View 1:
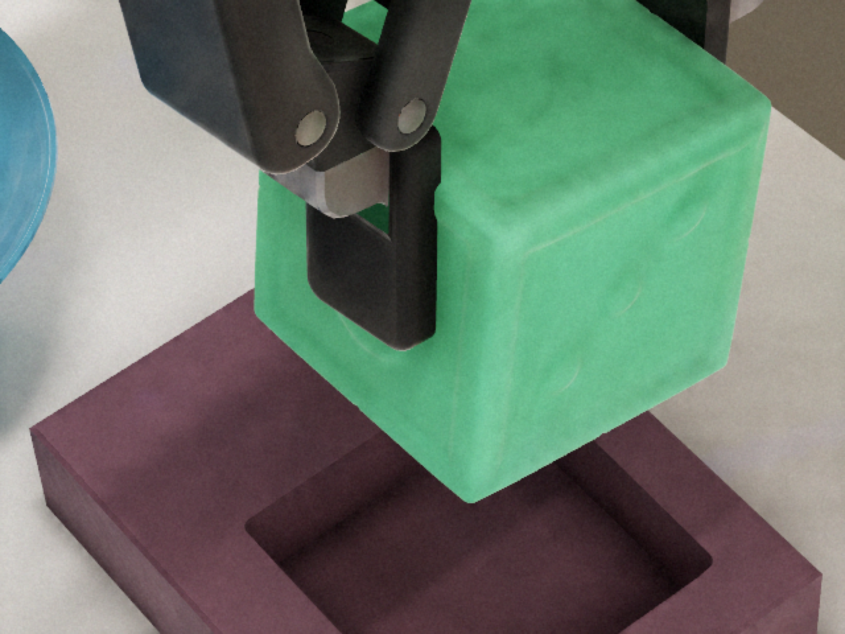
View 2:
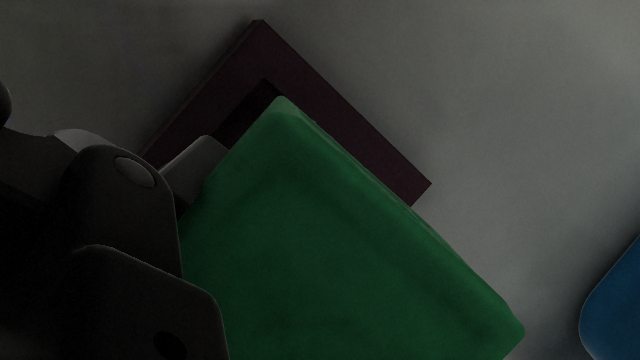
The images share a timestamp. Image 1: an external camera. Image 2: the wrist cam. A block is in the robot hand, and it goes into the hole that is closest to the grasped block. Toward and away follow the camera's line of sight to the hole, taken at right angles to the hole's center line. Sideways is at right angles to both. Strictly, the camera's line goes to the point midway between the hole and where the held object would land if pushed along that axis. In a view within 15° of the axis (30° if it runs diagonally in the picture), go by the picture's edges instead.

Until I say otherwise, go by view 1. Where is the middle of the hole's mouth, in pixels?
(477,542)

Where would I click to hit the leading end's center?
(489,342)

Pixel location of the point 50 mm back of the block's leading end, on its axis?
(511,87)

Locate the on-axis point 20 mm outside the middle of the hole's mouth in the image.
(474,473)

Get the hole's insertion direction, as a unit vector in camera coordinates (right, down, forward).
[0.04, 0.62, 0.78]

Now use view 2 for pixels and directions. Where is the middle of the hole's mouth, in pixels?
(270,194)

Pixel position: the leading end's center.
(290,244)

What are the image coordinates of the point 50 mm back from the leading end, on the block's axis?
(290,348)

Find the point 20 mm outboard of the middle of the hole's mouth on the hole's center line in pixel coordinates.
(280,213)

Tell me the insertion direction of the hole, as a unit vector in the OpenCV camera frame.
[-0.24, -0.27, 0.93]

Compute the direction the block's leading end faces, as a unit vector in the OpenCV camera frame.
[-0.06, -0.21, 0.98]

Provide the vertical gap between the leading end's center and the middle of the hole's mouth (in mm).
51.2 mm

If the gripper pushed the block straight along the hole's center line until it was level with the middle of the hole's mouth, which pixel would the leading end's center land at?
(261,187)

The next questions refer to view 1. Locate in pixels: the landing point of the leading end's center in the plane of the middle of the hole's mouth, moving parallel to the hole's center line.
(497,529)

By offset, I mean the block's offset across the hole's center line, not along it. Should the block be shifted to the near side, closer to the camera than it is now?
Yes

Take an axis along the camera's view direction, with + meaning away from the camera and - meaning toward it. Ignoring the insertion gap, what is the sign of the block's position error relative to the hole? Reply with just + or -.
+

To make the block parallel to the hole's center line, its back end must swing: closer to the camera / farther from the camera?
closer

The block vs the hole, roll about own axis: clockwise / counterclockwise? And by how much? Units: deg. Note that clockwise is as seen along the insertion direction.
counterclockwise, 1°

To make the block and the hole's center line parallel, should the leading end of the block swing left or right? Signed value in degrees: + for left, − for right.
-6

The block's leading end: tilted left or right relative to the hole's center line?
left

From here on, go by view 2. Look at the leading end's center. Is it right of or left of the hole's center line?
left

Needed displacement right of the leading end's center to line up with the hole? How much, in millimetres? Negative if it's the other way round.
+1.6
